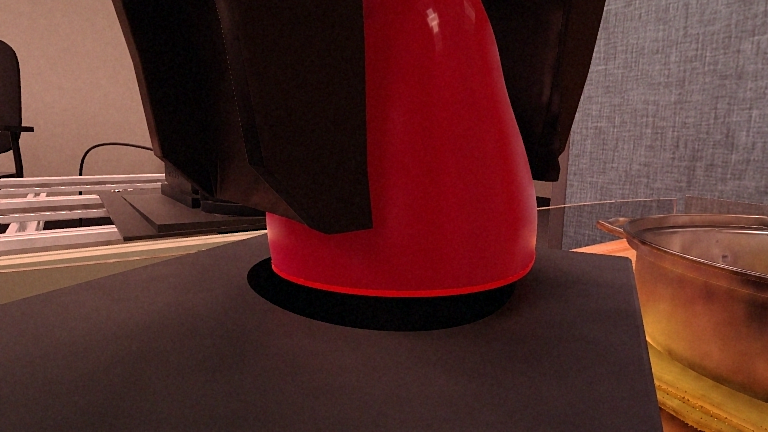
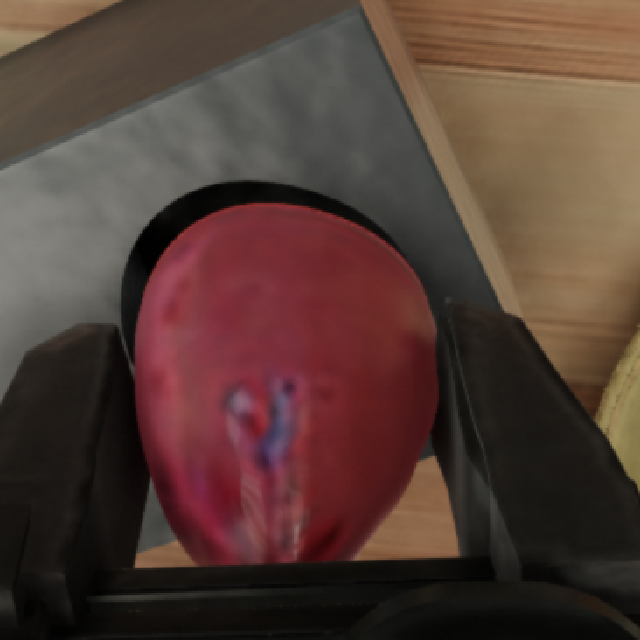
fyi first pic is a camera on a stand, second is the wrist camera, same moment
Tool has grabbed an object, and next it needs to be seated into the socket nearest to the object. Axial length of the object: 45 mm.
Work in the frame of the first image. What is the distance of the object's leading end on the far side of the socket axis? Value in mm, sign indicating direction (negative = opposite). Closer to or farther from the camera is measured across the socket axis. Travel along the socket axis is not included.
-0.3
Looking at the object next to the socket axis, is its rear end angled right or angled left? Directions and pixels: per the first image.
left
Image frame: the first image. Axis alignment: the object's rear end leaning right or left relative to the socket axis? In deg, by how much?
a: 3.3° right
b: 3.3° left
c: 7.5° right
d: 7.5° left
b
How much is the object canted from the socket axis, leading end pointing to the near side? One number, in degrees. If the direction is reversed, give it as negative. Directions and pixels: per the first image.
2.8
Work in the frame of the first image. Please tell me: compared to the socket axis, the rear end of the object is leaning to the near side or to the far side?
far side
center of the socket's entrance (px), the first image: [385, 273]
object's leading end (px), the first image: [406, 257]
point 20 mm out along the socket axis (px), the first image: [387, 142]
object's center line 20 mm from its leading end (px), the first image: [401, 124]
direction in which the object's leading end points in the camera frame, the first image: [0.04, 0.99, 0.11]
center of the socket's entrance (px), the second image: [260, 314]
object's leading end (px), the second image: [275, 338]
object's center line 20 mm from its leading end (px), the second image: [277, 422]
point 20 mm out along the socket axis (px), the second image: [262, 404]
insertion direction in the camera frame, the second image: [0.07, -0.52, 0.85]
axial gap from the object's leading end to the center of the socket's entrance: 2.7 mm
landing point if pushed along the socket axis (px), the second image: [275, 327]
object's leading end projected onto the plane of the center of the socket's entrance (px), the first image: [405, 274]
